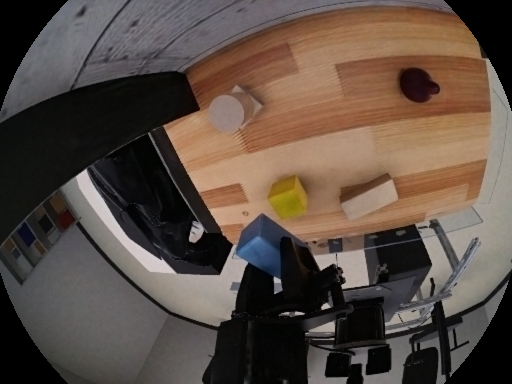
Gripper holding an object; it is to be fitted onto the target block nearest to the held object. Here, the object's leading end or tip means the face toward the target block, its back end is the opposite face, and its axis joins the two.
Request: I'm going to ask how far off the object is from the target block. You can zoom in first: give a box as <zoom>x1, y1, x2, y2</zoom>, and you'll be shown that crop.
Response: <zoom>220, 140, 350, 270</zoom>
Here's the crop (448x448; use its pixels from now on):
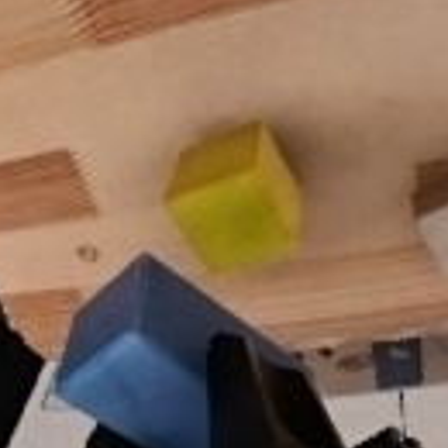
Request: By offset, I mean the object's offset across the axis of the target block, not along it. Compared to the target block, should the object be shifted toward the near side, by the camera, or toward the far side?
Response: Toward the near side, 14 mm.
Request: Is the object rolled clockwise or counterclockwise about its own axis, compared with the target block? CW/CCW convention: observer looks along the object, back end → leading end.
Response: Counterclockwise
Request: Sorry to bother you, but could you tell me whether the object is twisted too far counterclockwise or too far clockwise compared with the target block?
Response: Counterclockwise
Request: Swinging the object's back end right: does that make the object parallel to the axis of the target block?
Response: No
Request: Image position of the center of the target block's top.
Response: (230, 227)
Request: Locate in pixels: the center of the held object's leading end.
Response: (198, 343)
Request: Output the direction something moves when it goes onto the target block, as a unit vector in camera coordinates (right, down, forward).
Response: [0.25, -0.55, 0.79]
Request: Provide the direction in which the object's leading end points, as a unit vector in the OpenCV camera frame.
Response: [0.12, -0.51, 0.85]
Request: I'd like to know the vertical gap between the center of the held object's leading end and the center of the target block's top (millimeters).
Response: 33 mm
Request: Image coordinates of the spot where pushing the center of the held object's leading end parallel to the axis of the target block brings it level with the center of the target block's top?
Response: (216, 261)
